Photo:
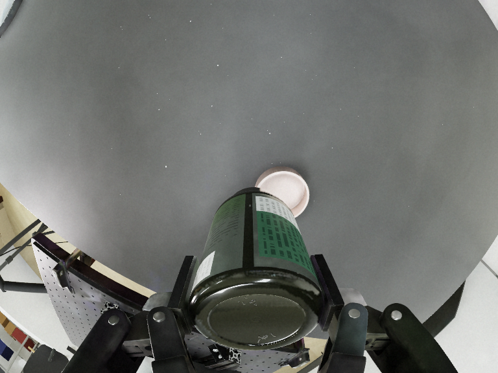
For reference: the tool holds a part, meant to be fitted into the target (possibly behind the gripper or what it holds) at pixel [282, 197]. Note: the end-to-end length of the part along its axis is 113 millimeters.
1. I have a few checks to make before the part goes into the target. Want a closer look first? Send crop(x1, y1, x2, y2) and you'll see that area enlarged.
crop(110, 100, 370, 360)
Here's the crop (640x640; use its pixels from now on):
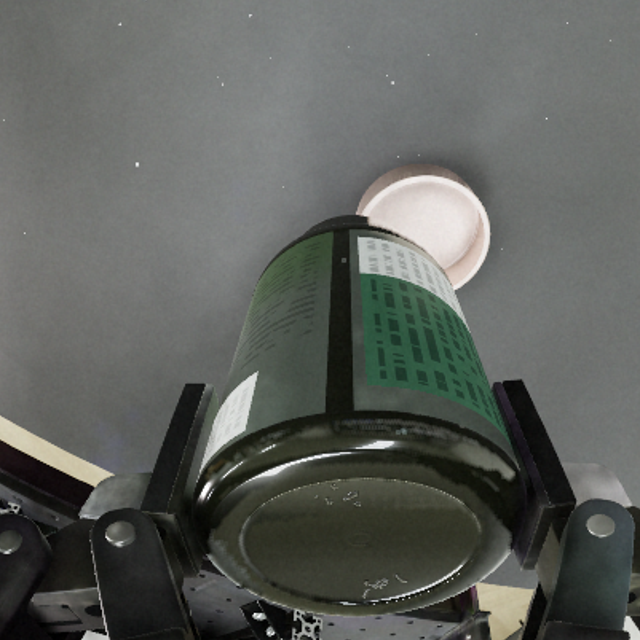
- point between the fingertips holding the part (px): (356, 407)
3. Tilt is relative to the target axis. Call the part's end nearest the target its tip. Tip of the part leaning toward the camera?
No
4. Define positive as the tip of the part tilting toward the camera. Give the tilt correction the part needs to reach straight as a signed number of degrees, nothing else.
1.6
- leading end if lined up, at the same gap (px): (430, 263)
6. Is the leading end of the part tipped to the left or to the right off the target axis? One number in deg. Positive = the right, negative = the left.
-0.8
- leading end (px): (352, 276)
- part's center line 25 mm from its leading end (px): (353, 312)
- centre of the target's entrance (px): (423, 241)
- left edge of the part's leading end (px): (287, 286)
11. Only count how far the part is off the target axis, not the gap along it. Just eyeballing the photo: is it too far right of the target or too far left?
It's too far left.
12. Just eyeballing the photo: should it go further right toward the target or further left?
It should go further right.
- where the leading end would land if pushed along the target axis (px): (352, 253)
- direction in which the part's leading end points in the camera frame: [0.00, -0.35, 0.94]
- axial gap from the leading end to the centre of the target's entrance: 19 mm
